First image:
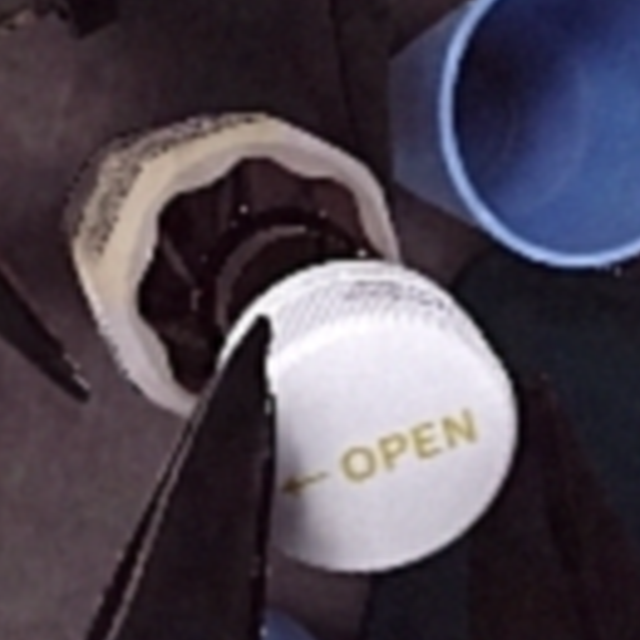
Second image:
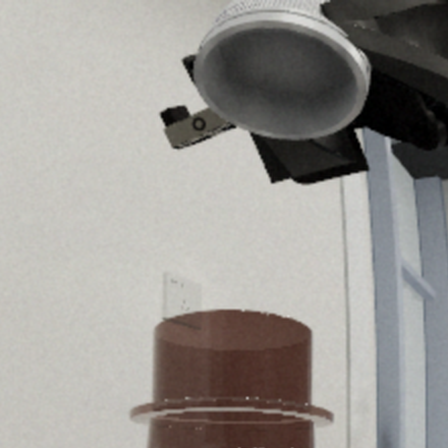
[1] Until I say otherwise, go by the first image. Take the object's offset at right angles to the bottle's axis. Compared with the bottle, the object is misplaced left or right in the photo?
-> Left

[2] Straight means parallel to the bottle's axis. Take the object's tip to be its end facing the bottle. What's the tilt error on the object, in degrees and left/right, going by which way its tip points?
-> 5° right

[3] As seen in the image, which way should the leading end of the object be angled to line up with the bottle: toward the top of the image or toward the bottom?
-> bottom

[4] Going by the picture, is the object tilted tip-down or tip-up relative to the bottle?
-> tip-up
